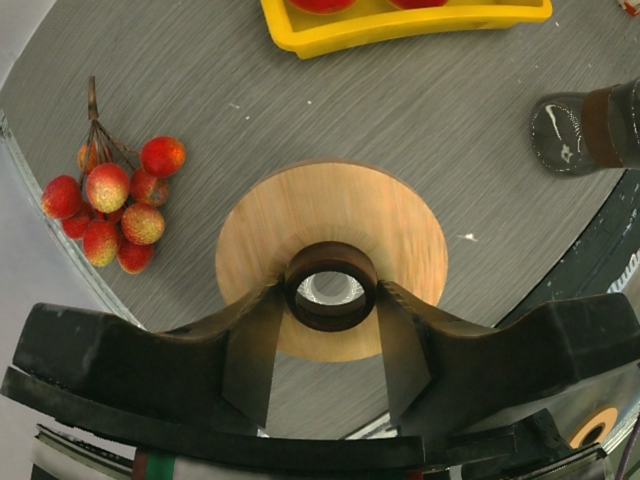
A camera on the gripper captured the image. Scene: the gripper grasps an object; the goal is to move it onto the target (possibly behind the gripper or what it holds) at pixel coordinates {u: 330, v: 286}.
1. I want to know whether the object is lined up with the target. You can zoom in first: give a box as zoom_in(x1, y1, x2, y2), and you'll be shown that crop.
zoom_in(240, 80, 540, 380)
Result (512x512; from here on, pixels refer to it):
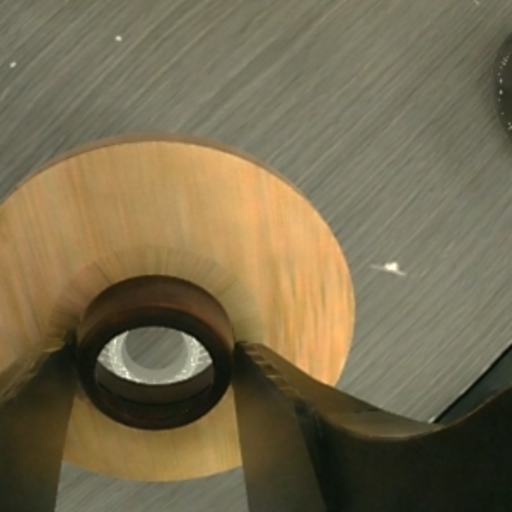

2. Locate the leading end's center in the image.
(155, 324)

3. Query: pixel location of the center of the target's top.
(154, 353)

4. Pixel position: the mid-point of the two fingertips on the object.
(154, 332)

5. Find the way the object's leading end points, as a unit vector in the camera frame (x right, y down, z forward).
[0.05, -0.44, 0.90]

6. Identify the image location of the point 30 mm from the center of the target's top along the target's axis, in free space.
(153, 385)

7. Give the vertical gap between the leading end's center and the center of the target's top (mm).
25.3 mm

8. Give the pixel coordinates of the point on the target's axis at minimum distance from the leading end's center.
(153, 379)

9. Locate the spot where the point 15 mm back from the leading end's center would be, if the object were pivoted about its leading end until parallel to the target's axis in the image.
(155, 339)

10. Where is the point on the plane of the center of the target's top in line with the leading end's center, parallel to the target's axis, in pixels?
(156, 304)

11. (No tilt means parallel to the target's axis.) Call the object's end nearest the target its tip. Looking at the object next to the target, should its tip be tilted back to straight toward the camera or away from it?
Its tip should be tilted back away from the camera.

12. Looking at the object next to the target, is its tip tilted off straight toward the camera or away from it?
Its tip is tilted off toward the camera.

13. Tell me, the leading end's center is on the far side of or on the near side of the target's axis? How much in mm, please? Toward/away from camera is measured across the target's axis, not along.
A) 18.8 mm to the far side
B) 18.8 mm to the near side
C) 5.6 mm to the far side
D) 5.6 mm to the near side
B

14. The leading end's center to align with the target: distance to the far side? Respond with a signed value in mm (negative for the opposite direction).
18.8

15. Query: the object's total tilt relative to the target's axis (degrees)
15°
